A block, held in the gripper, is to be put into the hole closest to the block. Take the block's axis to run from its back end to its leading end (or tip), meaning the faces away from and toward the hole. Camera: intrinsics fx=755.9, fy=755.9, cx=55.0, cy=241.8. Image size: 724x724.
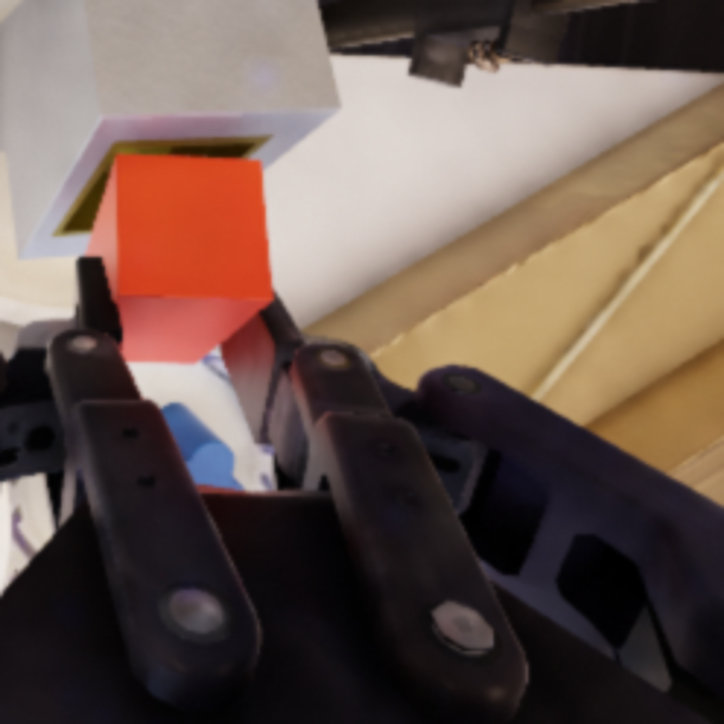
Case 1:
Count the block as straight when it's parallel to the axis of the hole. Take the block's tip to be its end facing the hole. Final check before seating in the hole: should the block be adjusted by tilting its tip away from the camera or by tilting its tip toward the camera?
It should be adjusted by tilting its tip 7° toward the camera.
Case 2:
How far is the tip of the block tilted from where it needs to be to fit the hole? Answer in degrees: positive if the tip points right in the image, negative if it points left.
+7°
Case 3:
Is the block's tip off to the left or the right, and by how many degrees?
The right, 7°
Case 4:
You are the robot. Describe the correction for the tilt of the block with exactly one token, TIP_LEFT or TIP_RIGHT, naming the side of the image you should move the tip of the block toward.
TIP_LEFT
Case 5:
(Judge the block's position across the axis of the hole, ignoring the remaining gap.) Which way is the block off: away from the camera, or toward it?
toward
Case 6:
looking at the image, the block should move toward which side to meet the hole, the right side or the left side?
the left side
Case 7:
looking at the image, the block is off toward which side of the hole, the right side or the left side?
the right side
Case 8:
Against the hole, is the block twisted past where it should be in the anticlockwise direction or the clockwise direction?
anticlockwise
